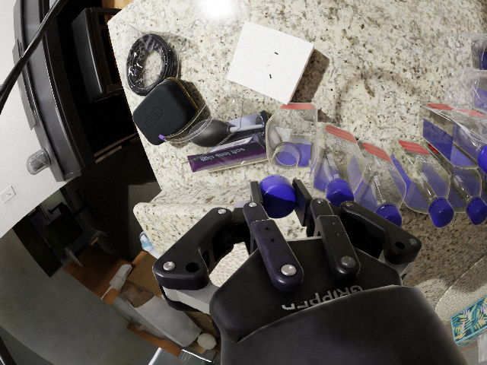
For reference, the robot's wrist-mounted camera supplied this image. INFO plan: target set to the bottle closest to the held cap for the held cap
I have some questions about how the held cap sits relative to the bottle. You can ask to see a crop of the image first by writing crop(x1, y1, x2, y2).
crop(210, 120, 320, 230)
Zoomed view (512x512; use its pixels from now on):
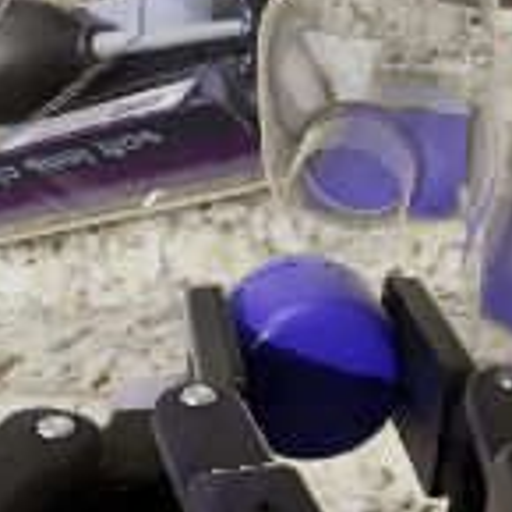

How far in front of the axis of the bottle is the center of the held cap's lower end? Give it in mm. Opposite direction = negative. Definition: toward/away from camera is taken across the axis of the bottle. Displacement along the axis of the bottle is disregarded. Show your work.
Leading end at (298, 335), bottle at (343, 205)
Gap along the axis ≈ 35.7 mm
Pushed straight on, it lands at (332, 241)
Its miss has a component of 38.2 px away from the viewer
Scale that way ≈ 4.29 px/mm
Offset = 38.2 / 4.29 = 8.9 mm
Answer: -8.9

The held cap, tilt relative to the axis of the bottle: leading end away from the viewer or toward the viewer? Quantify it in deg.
14° away

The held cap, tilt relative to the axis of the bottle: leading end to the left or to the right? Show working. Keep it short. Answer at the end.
Leading end at (298, 335)
20 mm back along its center line: (320, 390)
If it were straight, that would be at (272, 403)
The difference has a component of 40.2 px to the right
At about 6.2 px/mm, that's 40.2 / 6.2 = 6.5 mm
Its tail end leans asin(6.5 / 20) = 19° that way, so its leading end points to the left
Answer: left
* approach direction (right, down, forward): [0.32, -0.51, 0.80]
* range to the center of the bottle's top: 20.0 cm
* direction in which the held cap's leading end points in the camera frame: [-0.05, -0.40, 0.92]
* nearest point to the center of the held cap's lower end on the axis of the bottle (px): (310, 295)
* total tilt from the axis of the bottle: 23°
